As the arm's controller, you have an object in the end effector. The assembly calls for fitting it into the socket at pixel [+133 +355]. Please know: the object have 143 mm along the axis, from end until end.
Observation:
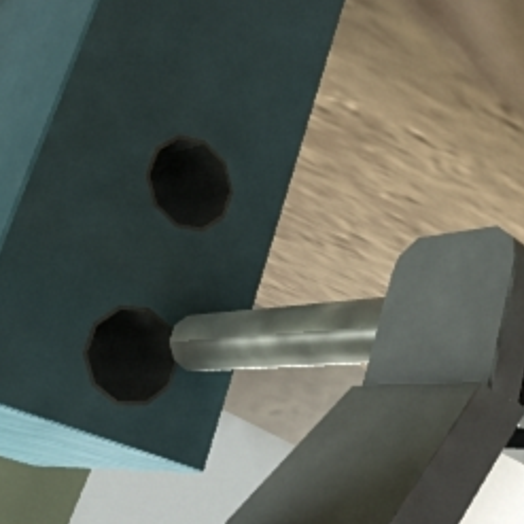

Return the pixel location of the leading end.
(194, 343)
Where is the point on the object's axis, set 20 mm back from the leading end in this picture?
(277, 337)
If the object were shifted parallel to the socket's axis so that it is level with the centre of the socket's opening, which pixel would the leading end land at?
(192, 343)
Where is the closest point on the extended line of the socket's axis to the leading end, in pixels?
(135, 355)
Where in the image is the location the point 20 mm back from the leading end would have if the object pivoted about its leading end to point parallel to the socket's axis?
(275, 337)
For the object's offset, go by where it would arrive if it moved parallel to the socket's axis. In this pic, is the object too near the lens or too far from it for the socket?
Too far
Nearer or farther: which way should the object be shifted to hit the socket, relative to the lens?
Nearer
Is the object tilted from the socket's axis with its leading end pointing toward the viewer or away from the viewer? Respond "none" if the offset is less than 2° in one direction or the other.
none
